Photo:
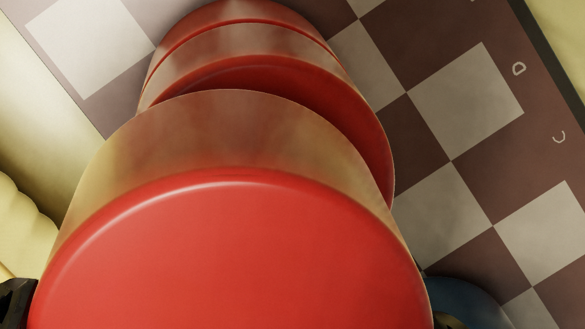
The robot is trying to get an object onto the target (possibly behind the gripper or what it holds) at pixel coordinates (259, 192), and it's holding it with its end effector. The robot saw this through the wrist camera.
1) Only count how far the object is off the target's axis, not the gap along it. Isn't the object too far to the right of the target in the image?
No
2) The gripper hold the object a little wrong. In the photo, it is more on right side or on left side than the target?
Left side
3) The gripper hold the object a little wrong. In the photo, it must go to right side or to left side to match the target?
Right side
